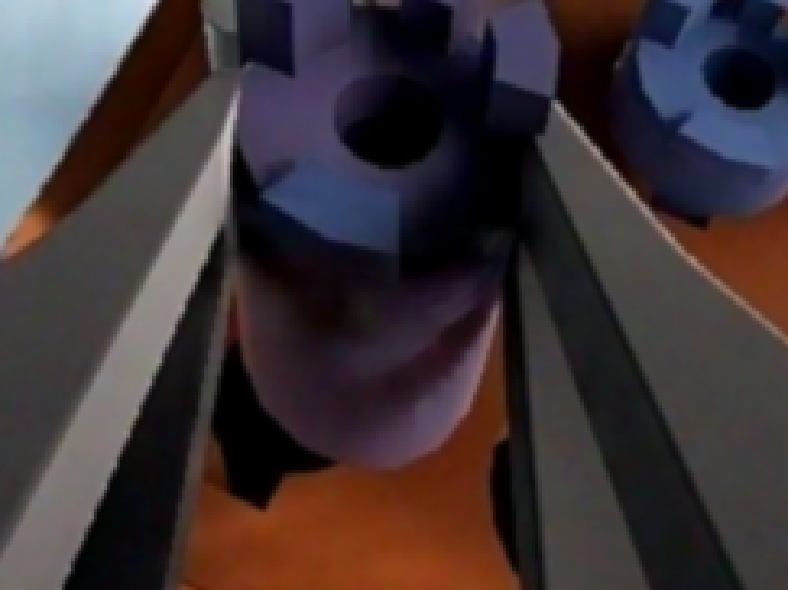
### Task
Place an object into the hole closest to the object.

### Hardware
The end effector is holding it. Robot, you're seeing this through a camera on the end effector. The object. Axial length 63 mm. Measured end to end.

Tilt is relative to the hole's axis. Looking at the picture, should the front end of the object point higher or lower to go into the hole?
higher

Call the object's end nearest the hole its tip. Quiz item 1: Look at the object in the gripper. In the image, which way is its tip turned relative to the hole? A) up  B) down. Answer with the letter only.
B

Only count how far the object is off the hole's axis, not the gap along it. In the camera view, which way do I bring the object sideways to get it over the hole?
To the left
